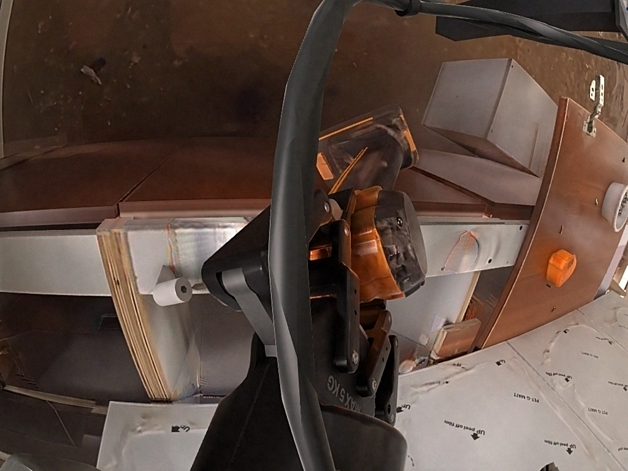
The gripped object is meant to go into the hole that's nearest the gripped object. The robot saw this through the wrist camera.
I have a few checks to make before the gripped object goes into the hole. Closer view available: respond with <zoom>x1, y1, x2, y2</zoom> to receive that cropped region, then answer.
<zoom>140, 240, 240, 340</zoom>
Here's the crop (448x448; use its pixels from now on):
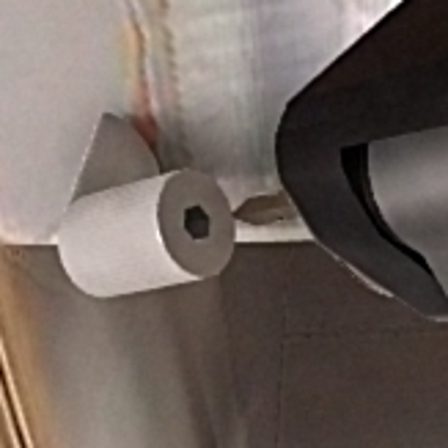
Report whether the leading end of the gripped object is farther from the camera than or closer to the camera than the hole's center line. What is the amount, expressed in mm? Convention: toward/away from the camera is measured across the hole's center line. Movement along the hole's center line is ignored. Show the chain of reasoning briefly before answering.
Leading end at [234, 214], hole at [197, 223]
Gap along the axis ≈ 3.0 mm
Pushed straight in, it lands at [224, 217]
Its miss has a component of 28.1 px farther from the camera
Scale that way ≈ 3.48 px/mm
Offset = 28.1 / 3.48 = 8.1 mm
So: 8.1 mm farther
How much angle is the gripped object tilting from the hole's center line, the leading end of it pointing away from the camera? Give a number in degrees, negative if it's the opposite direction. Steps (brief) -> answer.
Leading end at [234, 214]
10 mm back along its center line: [265, 208]
If it were straight, that would be at [269, 206]
The difference has a component of 3.9 px closer to the camera
At about 3.41 px/mm, that's 3.9 / 3.41 = 1.1 mm
Its tail end leans asin(1.1 / 10) = 6° that way, so its leading end points farther from the camera
So: 6
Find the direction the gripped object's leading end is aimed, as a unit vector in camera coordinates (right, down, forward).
[-0.86, 0.25, 0.44]
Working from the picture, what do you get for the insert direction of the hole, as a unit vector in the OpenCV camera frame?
[-0.91, 0.26, 0.34]
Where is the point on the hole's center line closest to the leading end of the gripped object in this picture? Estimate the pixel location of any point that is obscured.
[207, 220]
